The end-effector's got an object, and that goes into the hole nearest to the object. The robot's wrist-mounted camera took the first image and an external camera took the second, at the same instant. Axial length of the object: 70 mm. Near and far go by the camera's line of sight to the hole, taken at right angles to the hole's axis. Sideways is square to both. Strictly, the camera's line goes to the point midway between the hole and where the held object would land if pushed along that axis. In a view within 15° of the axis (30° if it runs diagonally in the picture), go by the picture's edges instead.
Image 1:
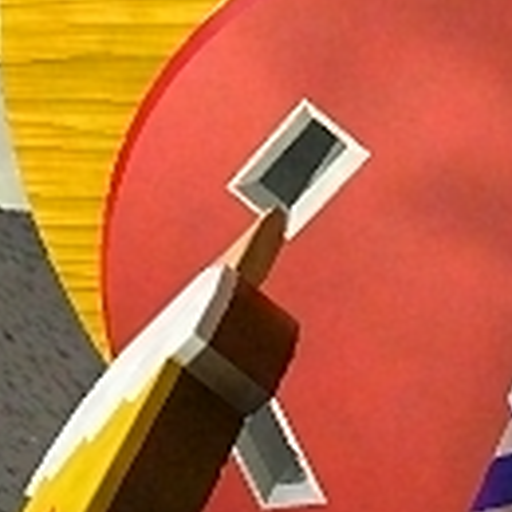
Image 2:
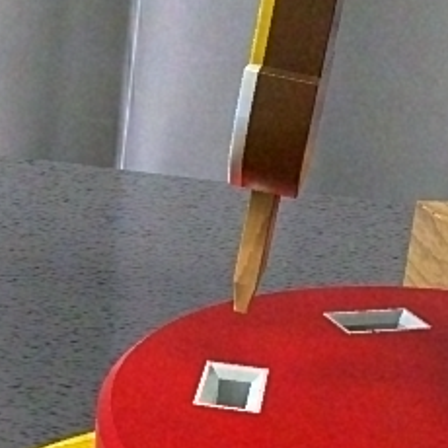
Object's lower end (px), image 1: [258, 230]
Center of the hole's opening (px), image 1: [296, 170]
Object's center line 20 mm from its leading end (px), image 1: [185, 367]
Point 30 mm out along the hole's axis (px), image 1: [168, 351]
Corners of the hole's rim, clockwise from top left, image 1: [307, 113], [355, 153], [287, 226], [240, 187]
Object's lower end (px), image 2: [243, 304]
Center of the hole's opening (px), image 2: [232, 386]
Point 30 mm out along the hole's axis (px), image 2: [258, 149]
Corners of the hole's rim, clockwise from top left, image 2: [214, 365], [259, 371], [251, 408], [203, 401]
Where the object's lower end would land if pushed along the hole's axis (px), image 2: [234, 385]
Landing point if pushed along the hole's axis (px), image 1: [300, 171]

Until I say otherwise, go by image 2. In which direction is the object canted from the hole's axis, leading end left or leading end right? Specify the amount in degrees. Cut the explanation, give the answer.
5° left

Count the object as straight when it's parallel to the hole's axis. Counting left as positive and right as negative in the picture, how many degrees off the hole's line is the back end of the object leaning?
-5°

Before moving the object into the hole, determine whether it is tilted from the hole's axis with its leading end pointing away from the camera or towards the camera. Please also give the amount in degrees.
0°
